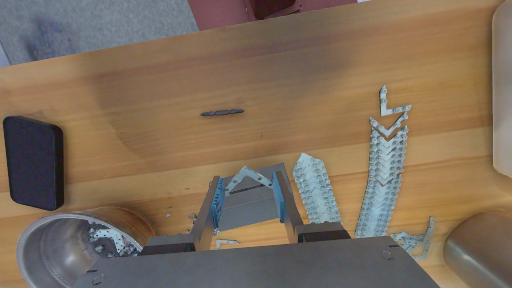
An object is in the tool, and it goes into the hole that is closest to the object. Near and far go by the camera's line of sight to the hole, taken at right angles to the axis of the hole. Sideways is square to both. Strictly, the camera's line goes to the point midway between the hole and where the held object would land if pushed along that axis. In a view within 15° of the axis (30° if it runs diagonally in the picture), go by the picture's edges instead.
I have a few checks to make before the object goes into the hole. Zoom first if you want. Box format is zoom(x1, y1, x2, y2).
zoom(190, 120, 310, 240)
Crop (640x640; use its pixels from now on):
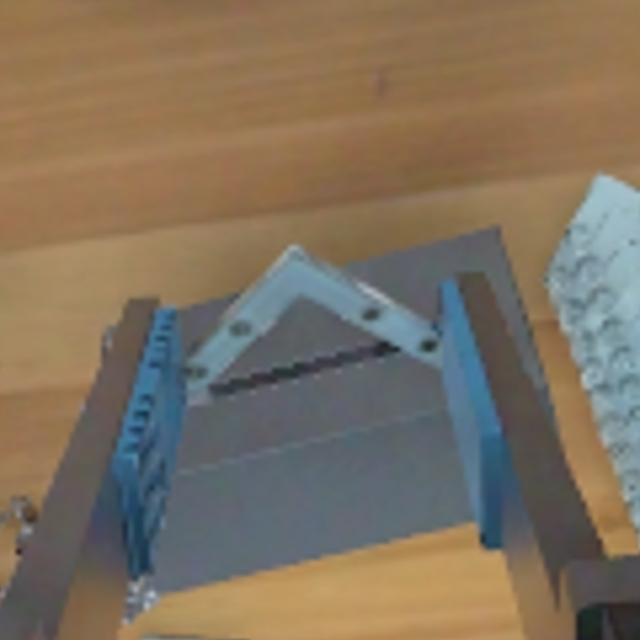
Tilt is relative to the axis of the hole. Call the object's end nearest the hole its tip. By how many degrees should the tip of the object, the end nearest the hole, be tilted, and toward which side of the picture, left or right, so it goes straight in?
10.1° to the right
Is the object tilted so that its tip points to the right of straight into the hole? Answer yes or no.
no
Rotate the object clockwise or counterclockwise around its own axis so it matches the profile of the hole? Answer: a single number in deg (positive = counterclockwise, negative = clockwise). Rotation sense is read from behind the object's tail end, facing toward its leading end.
1.1
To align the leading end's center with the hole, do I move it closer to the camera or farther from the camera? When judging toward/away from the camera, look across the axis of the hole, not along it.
Farther
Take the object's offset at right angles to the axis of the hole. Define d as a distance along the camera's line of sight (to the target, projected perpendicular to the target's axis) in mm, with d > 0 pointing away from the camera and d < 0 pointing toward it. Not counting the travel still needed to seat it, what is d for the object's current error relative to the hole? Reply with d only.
-21.2
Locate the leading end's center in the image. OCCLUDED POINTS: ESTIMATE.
(317, 382)
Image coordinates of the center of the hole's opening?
(320, 364)
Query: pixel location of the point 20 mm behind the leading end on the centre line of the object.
(304, 308)
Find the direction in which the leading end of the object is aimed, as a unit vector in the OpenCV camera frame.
[0.10, 0.82, 0.56]
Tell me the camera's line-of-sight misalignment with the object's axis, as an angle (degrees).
41.3
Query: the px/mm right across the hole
4.5
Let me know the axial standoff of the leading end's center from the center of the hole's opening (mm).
19.9
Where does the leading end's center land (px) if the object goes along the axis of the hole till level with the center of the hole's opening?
(344, 440)
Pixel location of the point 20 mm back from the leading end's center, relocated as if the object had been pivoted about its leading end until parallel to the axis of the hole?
(286, 316)
